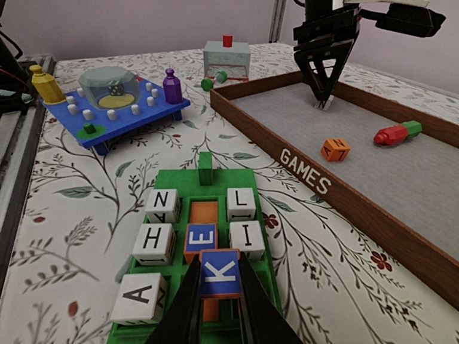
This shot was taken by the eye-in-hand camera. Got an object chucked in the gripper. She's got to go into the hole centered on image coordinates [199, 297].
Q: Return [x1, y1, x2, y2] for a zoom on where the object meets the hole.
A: [130, 200, 270, 340]
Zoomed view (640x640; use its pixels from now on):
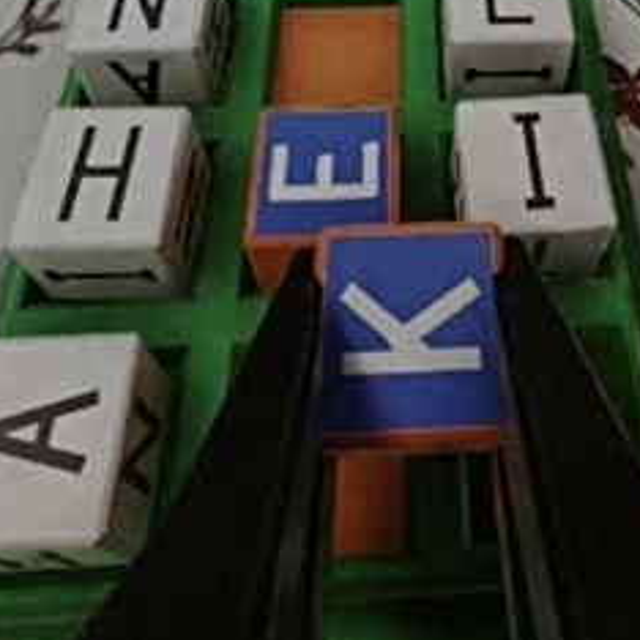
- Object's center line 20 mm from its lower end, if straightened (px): [411, 297]
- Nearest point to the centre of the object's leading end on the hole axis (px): [307, 418]
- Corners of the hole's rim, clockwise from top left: [234, 345], [408, 336], [412, 557], [207, 571]
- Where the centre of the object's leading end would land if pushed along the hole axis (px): [410, 383]
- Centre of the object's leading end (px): [411, 353]
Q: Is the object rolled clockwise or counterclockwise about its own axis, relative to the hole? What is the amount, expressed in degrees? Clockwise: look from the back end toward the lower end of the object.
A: 0°
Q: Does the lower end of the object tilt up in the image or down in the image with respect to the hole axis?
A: Up
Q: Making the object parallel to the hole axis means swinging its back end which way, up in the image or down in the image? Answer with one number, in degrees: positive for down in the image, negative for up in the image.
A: -7
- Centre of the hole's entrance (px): [316, 444]
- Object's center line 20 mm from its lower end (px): [411, 325]
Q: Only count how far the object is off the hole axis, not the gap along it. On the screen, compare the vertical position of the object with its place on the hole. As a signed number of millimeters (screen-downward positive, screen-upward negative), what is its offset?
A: -6.7 mm
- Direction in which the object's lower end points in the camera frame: [-0.04, 0.60, 0.80]
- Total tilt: 7°
